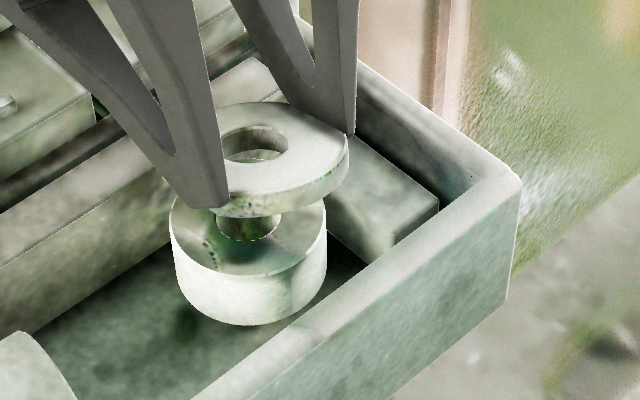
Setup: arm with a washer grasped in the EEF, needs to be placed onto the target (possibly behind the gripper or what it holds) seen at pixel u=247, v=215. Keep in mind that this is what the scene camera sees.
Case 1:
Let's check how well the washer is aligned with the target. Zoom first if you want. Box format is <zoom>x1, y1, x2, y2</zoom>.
<zoom>80, 10, 440, 370</zoom>
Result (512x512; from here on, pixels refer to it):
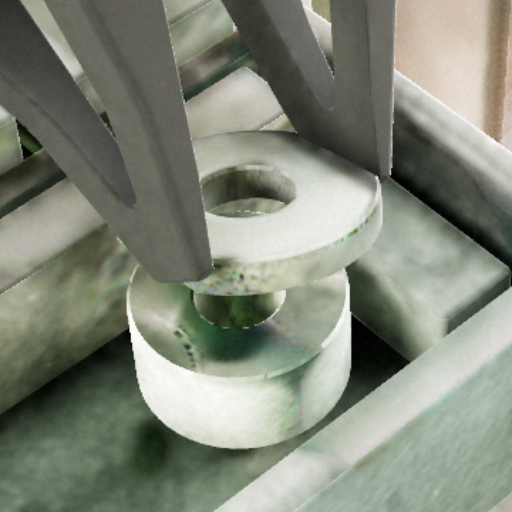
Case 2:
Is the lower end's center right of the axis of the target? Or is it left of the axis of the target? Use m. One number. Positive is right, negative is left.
0.0031
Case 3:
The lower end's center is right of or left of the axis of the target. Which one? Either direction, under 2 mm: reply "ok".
right
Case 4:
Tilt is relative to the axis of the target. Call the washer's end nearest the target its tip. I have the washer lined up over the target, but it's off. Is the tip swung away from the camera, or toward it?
Toward the camera.
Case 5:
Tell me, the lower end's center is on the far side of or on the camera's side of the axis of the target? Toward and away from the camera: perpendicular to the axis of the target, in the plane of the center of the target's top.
far side
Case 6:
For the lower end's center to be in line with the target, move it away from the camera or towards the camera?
towards
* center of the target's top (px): [237, 291]
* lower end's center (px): [249, 225]
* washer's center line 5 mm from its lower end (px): [247, 200]
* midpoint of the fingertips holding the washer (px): [277, 231]
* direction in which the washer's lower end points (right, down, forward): [0.06, 0.85, 0.52]
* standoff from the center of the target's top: 0.0164 m
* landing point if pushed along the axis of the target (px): [254, 287]
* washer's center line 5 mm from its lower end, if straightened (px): [248, 206]
